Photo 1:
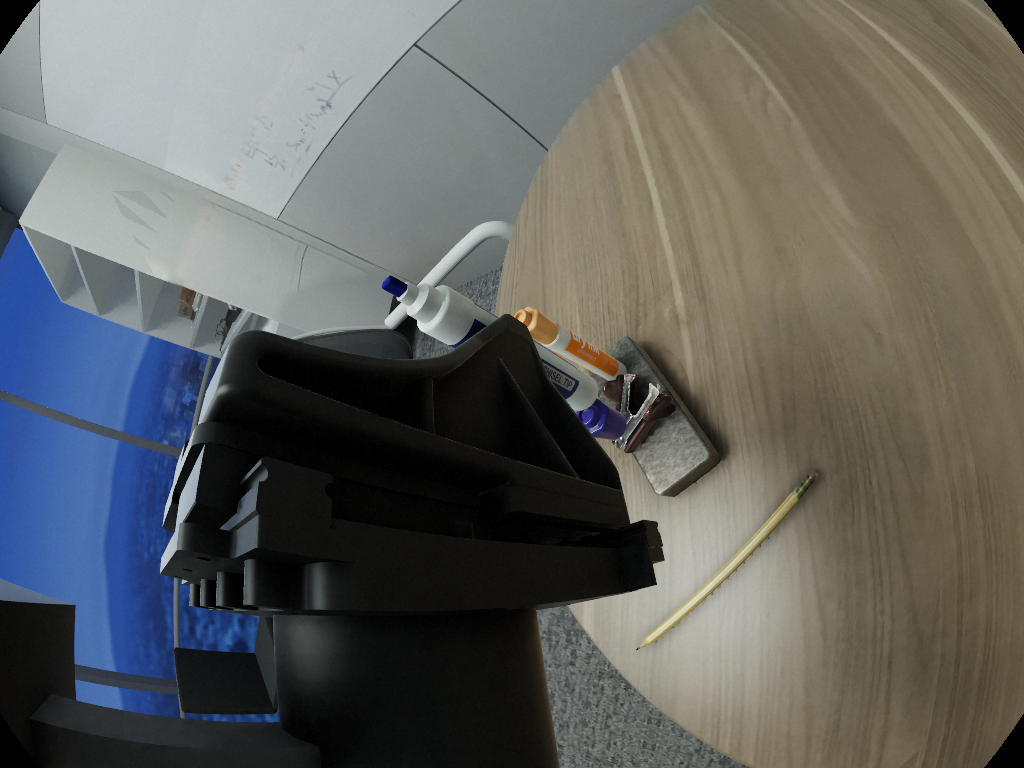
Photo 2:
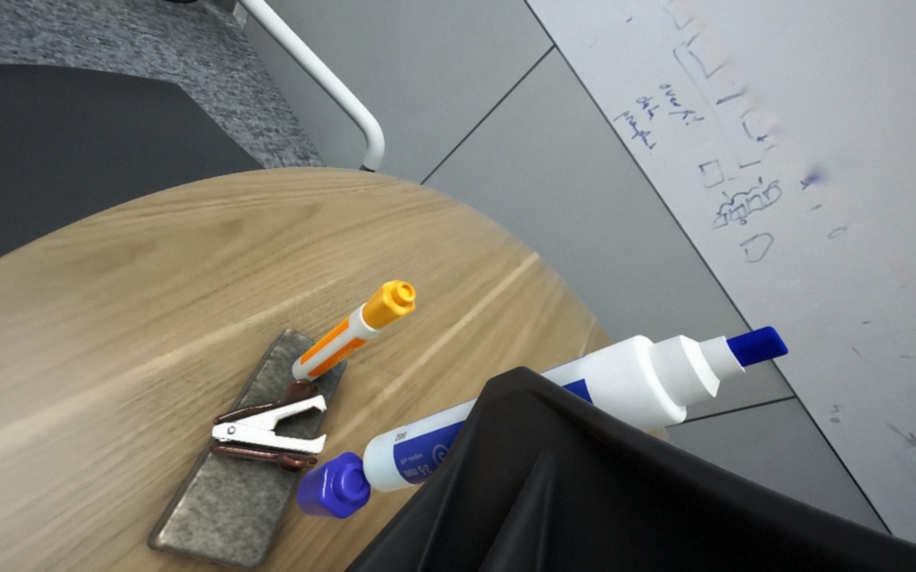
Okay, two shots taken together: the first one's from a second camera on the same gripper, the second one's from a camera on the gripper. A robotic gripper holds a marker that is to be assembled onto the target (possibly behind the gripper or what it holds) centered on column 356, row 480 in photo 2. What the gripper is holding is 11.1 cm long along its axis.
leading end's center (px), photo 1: [582, 393]
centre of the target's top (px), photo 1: [584, 414]
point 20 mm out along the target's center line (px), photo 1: [559, 404]
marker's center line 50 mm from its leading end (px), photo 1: [514, 353]
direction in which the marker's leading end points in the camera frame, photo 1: [0.66, 0.33, 0.67]
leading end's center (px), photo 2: [385, 462]
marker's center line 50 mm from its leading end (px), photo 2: [499, 426]
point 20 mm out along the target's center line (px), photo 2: [391, 471]
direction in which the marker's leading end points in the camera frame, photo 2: [-0.71, 0.45, 0.54]
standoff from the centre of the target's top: 3.6 mm
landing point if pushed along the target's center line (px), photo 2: [379, 464]
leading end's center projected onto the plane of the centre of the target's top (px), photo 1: [586, 395]
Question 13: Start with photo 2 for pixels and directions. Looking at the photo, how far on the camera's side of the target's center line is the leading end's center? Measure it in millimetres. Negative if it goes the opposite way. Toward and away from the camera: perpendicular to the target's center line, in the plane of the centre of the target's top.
-9.0
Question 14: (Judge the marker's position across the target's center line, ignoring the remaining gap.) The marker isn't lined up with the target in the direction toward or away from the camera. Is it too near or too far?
Too far
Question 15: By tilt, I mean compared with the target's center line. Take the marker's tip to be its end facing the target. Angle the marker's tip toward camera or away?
away
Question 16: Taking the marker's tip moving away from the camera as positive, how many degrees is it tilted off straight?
-3.8°
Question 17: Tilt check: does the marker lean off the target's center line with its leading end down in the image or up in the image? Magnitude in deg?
down, 0.2°
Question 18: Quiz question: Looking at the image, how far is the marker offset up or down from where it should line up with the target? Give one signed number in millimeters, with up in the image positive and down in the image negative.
+3.0 mm
